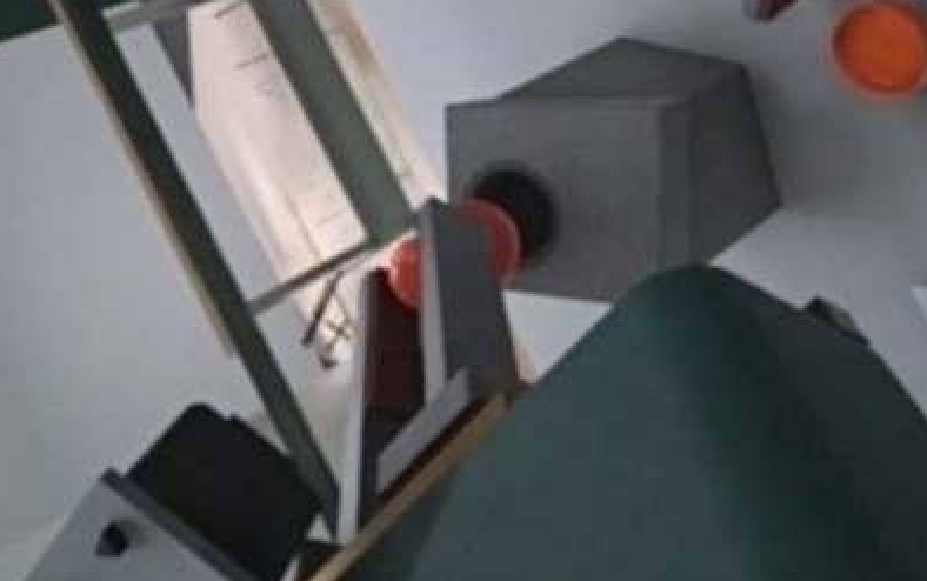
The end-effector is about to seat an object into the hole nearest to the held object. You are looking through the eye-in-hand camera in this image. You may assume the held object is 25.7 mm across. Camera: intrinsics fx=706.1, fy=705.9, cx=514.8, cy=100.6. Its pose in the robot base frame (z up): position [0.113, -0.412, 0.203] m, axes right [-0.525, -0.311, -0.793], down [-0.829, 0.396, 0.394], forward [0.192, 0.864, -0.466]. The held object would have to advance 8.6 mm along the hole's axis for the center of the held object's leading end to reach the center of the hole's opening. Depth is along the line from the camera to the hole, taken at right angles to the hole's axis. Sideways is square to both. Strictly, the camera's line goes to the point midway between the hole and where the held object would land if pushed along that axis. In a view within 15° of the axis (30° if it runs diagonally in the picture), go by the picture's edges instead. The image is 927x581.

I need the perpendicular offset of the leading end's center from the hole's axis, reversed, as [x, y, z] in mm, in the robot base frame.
[2.6, -5.1, -3.9]
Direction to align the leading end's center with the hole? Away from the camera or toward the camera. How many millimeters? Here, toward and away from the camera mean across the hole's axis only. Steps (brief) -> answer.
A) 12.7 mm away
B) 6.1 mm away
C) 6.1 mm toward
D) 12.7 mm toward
Leading end at (484, 241), hole at (510, 215)
Gap along the axis ≈ 8.6 mm
Pushed straight in, it lands at (498, 234)
Its miss has a component of 18.1 px away from the camera
Scale that way ≈ 2.96 px/mm
Offset = 18.1 / 2.96 = 6.1 mm
=> C
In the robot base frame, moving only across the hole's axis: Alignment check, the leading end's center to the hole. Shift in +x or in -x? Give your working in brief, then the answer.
Move down in the image ≈ -3.3 mm, along [-0.99, 0.08, 0.06]
Move away from the camera ≈ -6.1 mm, along [0.11, 0.79, 0.61]
x: -3.3 × -0.99 + -6.1 × 0.11 = 2.6 mm
=> +x
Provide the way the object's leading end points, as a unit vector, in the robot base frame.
[-0.01, 0.62, -0.79]
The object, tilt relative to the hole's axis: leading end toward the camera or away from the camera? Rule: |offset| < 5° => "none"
none
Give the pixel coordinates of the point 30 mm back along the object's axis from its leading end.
(426, 270)
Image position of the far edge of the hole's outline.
(475, 233)
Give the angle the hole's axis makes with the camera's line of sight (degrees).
30°
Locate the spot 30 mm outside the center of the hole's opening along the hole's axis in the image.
(457, 241)
